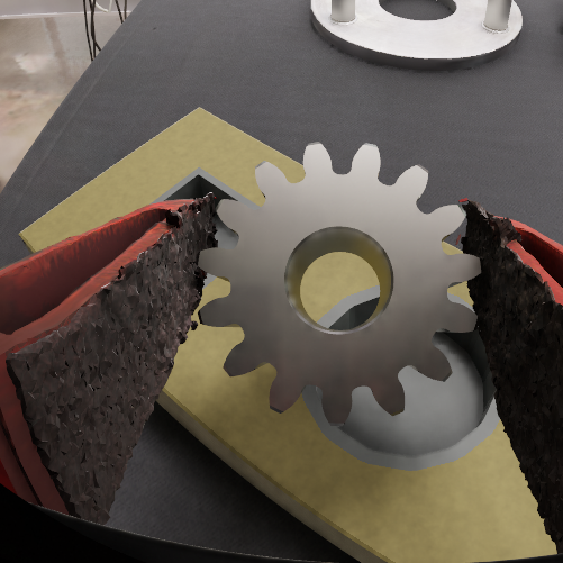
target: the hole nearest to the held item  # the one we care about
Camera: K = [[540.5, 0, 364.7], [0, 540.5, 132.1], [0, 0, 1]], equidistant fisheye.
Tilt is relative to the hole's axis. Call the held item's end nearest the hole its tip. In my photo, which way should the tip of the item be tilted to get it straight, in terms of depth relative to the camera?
Toward the camera

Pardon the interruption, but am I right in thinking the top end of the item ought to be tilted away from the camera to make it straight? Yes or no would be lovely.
Yes

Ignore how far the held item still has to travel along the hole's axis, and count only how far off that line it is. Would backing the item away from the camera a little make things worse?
No

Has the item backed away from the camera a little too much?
No

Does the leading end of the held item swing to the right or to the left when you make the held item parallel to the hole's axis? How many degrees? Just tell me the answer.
right, 4°

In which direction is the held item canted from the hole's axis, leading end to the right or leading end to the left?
left

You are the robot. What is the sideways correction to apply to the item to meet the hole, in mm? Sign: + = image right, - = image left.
+16 mm

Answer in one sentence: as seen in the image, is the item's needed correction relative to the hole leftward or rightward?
Its needed correction is rightward.

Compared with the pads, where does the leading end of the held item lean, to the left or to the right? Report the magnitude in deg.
0°

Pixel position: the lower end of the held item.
[340, 291]

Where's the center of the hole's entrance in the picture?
[406, 369]

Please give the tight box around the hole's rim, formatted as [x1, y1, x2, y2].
[315, 294, 496, 454]

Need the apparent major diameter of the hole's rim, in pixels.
182 px

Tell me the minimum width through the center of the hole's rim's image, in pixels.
160 px

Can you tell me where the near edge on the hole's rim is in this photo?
[399, 455]

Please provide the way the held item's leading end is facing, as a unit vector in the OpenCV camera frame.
[-0.04, 0.35, 0.94]

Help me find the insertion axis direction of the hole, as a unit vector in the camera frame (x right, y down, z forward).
[-0.04, 0.77, 0.64]

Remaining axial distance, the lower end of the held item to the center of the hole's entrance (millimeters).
36 mm

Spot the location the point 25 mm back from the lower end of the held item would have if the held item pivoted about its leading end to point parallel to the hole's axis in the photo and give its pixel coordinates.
[340, 201]

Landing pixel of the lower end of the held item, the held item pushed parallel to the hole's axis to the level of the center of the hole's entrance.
[340, 371]

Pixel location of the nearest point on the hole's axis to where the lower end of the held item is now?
[425, 288]
